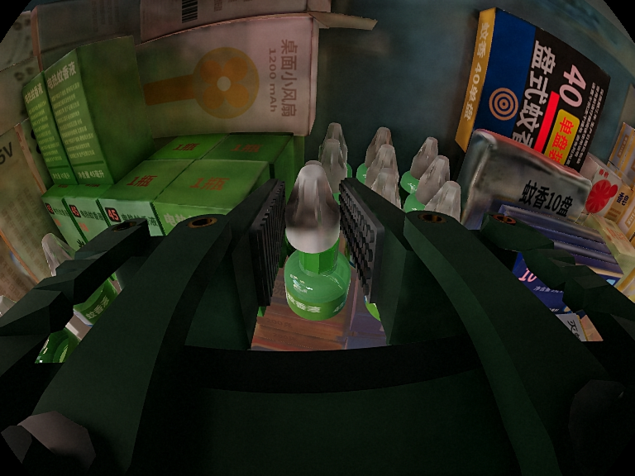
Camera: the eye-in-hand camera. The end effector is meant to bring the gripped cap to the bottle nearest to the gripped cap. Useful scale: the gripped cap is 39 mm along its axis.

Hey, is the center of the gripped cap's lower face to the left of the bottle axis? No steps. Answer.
yes

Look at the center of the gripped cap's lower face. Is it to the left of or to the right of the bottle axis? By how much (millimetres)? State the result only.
3.5 mm left

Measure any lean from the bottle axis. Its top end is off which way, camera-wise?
Toward the camera.

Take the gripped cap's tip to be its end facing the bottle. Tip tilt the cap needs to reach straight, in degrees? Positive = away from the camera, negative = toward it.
-10°
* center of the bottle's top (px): (319, 238)
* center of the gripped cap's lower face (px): (312, 231)
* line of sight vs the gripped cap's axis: 38°
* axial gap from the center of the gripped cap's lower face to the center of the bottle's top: 5.2 mm
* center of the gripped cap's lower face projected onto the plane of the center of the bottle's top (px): (312, 238)
